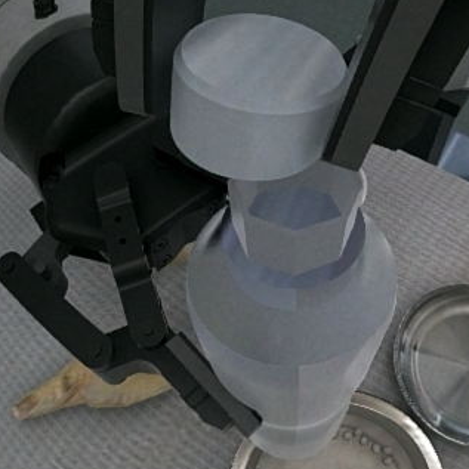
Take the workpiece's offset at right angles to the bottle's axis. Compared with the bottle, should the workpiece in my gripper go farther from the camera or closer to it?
It should go closer to the camera.

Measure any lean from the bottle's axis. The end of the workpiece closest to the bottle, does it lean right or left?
It leans left.

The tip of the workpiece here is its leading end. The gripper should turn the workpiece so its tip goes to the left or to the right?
So the tip goes to the right.

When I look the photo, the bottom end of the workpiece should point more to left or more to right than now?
right

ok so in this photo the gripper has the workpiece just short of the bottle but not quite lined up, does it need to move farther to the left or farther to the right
farther to the right
